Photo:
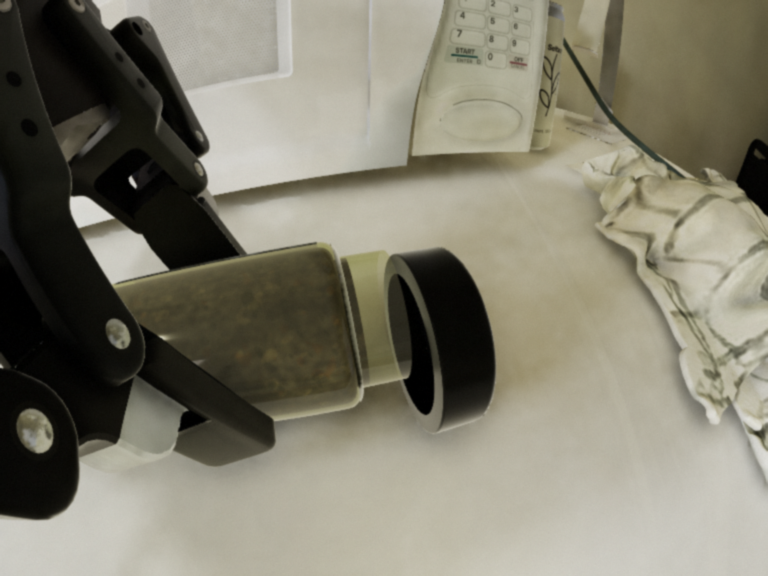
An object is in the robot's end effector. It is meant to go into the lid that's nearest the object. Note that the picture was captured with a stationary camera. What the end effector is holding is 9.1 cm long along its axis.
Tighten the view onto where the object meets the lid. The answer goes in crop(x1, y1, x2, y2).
crop(130, 140, 510, 520)
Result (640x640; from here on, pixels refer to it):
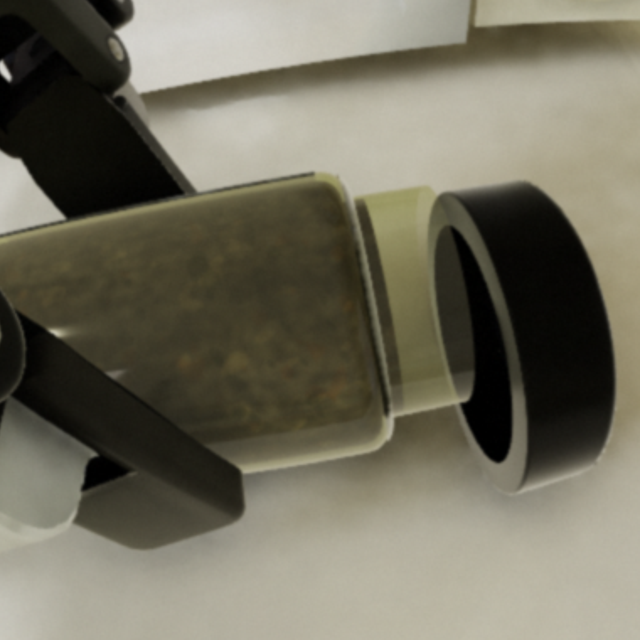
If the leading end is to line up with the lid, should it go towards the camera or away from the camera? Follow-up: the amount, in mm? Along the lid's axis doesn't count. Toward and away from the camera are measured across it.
towards, 8 mm
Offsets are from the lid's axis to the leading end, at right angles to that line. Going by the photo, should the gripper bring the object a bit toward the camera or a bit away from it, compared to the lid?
A bit toward the camera, 8 mm.
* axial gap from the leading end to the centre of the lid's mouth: 1 mm
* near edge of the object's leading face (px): [464, 282]
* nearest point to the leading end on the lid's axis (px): [464, 346]
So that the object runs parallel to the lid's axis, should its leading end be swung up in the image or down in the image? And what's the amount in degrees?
up, 1°
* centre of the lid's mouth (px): [467, 345]
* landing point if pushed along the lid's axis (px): [444, 293]
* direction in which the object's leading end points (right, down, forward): [0.97, -0.17, 0.17]
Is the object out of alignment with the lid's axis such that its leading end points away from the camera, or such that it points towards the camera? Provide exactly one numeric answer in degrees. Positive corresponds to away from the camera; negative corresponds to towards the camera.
-1
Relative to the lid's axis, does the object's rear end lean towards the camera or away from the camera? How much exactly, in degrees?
away, 1°
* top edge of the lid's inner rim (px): [442, 226]
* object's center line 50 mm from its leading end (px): [134, 347]
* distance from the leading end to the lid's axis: 11 mm
